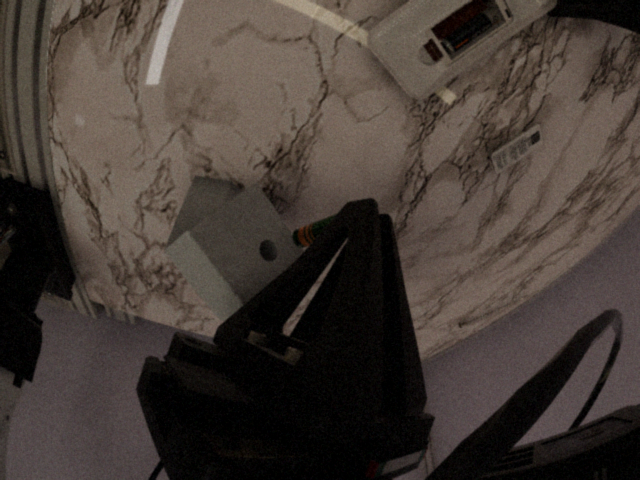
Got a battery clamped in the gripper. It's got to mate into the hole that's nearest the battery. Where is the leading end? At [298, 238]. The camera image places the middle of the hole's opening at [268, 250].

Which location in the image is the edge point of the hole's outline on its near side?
[260, 253]
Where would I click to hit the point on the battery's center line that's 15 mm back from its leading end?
[319, 231]
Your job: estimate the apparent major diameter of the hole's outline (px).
22 px
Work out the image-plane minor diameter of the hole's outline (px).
17 px
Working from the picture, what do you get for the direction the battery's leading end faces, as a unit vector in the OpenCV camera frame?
[-0.72, 0.23, 0.65]
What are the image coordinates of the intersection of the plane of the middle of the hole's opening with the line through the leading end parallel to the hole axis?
[277, 246]
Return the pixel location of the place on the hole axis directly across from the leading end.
[289, 242]
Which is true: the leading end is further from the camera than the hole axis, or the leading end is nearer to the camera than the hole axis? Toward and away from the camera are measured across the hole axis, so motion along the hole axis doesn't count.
further
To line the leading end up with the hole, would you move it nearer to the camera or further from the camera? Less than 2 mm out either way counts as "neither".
nearer
